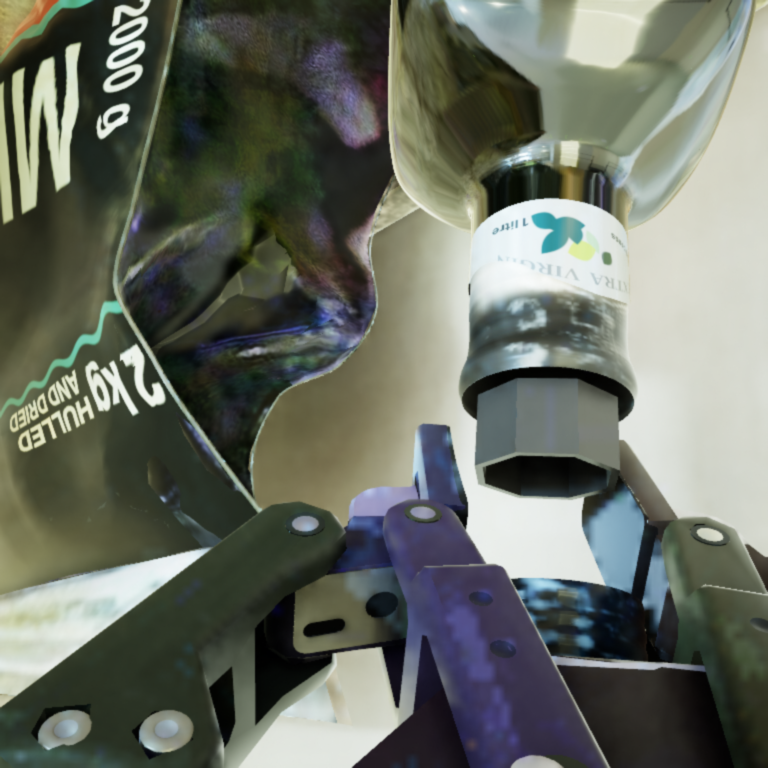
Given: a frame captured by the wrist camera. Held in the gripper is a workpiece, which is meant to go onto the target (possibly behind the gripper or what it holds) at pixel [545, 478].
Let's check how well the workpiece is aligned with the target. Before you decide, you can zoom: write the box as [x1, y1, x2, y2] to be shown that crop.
[440, 400, 700, 660]
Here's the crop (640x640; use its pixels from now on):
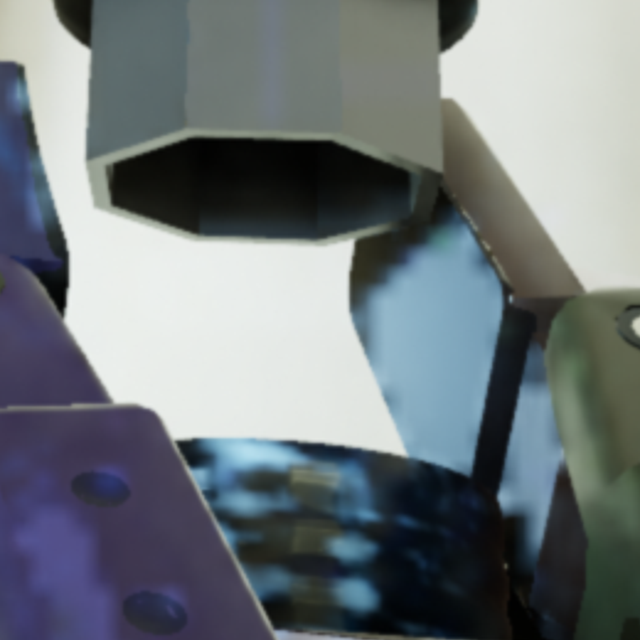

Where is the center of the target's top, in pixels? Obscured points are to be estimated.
(259, 192)

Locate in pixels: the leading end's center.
(258, 502)

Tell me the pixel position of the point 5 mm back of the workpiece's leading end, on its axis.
(259, 575)

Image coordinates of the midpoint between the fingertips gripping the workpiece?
(188, 179)

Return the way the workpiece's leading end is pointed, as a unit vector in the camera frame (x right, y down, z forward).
[0.09, -0.87, 0.48]

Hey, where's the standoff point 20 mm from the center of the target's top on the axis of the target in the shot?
(256, 465)

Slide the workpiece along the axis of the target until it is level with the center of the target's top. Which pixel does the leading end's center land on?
(261, 195)

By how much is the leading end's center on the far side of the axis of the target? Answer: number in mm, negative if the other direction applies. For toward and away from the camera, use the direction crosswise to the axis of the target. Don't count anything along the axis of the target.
1

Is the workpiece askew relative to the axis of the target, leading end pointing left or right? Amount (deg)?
1° left

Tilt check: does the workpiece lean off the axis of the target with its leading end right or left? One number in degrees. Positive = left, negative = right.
1

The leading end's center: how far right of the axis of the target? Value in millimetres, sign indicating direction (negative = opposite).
0

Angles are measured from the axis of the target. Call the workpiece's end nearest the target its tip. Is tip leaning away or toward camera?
away

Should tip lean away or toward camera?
toward
